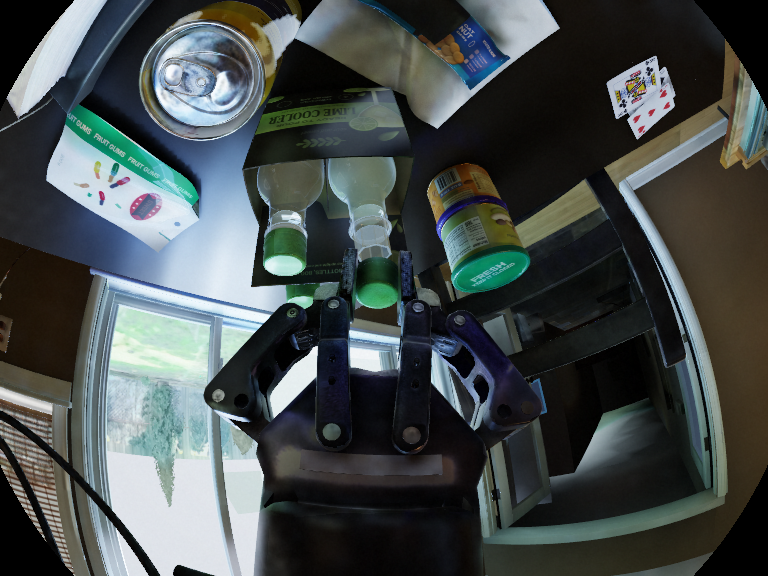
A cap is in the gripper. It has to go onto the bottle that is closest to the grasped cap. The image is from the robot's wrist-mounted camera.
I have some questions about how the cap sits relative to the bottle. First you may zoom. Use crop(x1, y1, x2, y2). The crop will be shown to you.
crop(320, 220, 420, 320)
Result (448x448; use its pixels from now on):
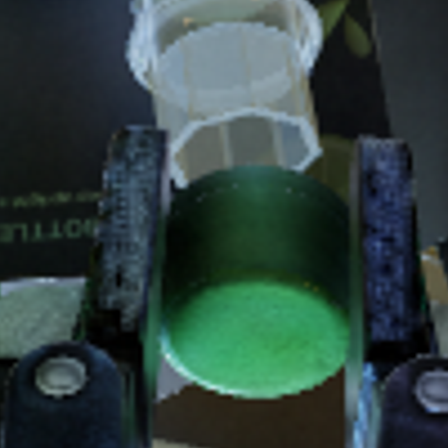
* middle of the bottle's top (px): [241, 154]
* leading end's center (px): [258, 236]
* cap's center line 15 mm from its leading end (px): [254, 324]
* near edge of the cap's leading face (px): [251, 163]
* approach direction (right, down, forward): [-0.14, -0.89, 0.44]
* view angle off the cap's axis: 46°
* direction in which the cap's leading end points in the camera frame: [0.01, -0.75, 0.66]
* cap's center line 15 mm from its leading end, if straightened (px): [273, 339]
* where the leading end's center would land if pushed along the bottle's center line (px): [250, 186]
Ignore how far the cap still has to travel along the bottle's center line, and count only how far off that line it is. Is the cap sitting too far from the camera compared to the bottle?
Yes
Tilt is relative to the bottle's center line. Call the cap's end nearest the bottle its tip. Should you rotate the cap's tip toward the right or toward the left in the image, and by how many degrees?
Toward the left, 8°
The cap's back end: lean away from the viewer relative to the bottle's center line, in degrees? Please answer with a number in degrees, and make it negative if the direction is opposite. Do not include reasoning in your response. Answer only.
-15
